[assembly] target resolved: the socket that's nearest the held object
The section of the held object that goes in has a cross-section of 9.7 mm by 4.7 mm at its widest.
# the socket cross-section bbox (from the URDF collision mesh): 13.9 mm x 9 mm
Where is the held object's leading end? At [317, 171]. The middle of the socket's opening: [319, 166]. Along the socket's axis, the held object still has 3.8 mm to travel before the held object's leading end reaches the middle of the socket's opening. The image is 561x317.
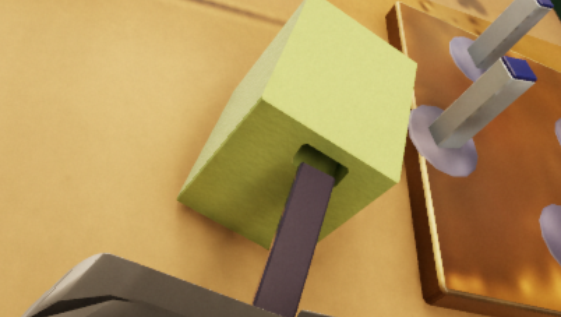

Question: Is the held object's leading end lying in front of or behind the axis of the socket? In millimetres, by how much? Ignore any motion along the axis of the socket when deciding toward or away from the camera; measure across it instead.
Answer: in front, 2.4 mm
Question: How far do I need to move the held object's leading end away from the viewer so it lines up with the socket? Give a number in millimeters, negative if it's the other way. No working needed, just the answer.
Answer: 2.4
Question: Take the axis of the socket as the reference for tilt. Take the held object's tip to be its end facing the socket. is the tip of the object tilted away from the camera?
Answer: no
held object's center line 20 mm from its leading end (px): [290, 253]
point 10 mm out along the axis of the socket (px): [309, 199]
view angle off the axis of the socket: 50°
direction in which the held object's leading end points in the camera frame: [0.24, -0.76, 0.60]
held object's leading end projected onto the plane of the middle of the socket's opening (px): [320, 159]
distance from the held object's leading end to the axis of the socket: 2.4 mm
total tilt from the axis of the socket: 12°
